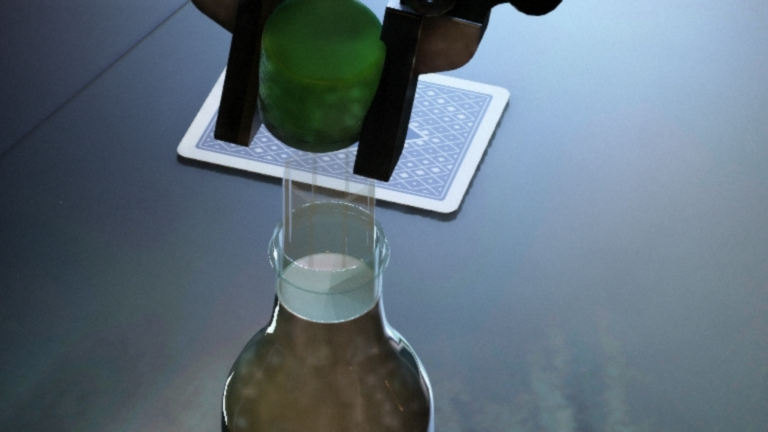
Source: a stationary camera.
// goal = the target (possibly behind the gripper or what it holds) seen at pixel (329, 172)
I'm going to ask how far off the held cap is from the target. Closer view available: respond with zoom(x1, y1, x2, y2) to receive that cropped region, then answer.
zoom(150, 0, 500, 350)
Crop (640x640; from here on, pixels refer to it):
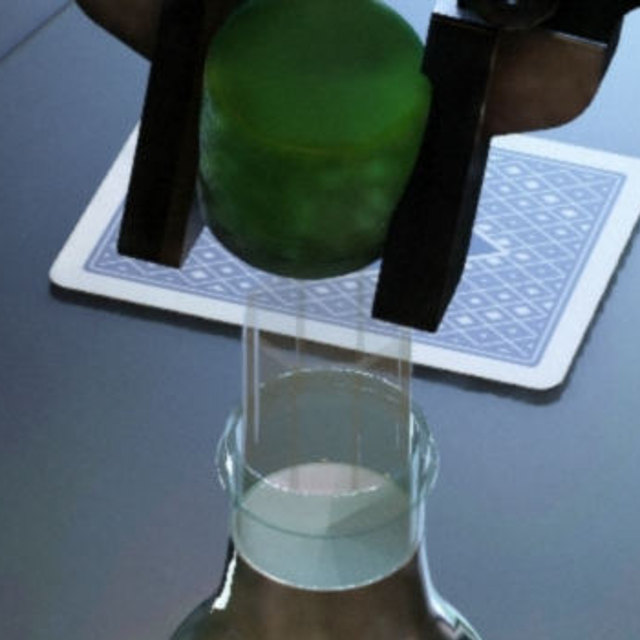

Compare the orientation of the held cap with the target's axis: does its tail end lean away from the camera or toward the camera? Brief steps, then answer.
If it were straight, the held cap would be seen about 52° from end-on
It's seen about 37° from end-on
Its tail end leans 52 - 37 = 15° toward the camera, so its lower end points away from the camera
Answer: toward

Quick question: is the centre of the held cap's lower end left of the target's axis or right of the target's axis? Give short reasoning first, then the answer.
Lower end at (305, 191), target at (328, 315)
Gap along the axis ≈ 14.8 mm
Pushed straight on, it lands at (305, 292)
Its miss has a component of 23.0 px left
Scale that way ≈ 8.74 px/mm
Offset = 23.0 / 8.74 = 2.6 mm
Answer: left

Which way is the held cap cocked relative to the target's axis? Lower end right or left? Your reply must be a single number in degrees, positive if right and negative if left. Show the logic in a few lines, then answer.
Lower end at (305, 191)
20 mm back along its center line: (317, 83)
If it were straight, that would be at (304, 49)
The difference has a component of 13.0 px right
At about 9.1 px/mm, that's 13.0 / 9.1 = 1.4 mm
Its tail end leans asin(1.4 / 20) = 4° that way, so its lower end points left
Answer: -4

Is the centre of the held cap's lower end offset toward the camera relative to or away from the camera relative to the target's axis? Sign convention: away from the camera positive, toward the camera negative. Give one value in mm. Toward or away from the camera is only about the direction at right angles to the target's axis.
4.1

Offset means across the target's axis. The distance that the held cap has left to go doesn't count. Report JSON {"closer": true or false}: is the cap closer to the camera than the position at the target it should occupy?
{"closer": false}

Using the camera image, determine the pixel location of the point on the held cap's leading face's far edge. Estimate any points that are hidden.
(307, 104)

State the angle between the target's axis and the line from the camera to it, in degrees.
50°

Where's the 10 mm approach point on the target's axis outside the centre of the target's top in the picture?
(328, 247)
